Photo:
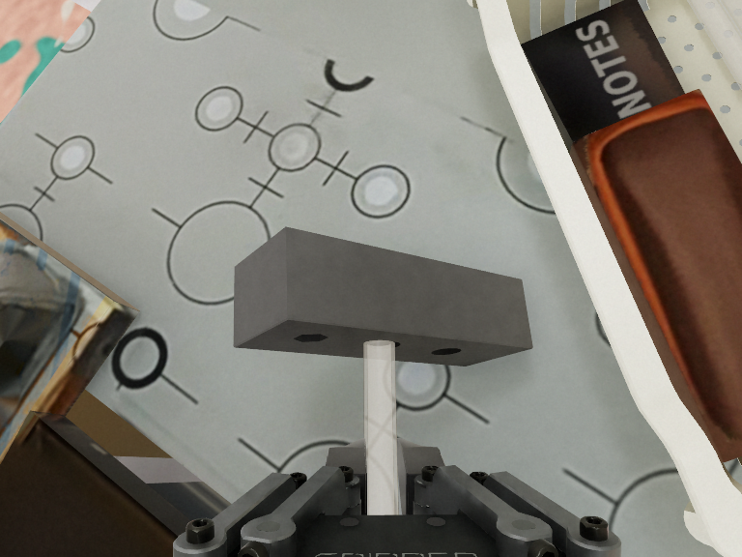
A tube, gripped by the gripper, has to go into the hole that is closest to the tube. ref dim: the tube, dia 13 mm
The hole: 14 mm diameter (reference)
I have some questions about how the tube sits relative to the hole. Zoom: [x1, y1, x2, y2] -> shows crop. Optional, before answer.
[260, 300, 440, 480]
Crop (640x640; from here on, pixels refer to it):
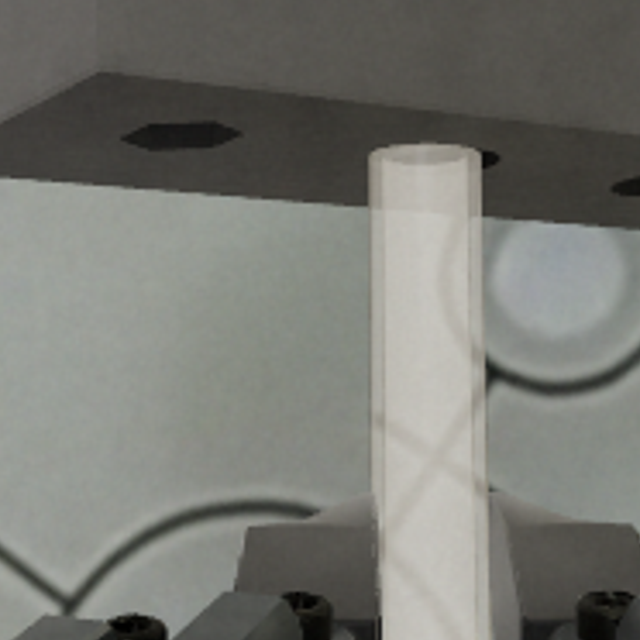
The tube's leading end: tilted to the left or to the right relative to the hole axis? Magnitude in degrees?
3° right
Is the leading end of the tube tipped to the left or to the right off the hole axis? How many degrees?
3° right
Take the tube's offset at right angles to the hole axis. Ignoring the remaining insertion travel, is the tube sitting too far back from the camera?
No.
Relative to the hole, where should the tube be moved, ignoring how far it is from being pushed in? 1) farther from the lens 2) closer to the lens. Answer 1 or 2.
1
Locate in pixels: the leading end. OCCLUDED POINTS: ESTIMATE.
x=424, y=155
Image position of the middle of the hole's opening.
x=443, y=162
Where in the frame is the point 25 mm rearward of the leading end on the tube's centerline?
x=427, y=375
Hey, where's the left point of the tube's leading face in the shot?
x=368, y=156
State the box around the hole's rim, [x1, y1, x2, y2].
[385, 148, 500, 175]
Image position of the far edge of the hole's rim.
x=443, y=175
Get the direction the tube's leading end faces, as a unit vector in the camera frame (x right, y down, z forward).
[-0.01, -0.95, 0.32]
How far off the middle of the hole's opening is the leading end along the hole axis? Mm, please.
0.5 mm
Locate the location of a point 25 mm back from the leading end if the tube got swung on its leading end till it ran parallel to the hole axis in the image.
x=440, y=374
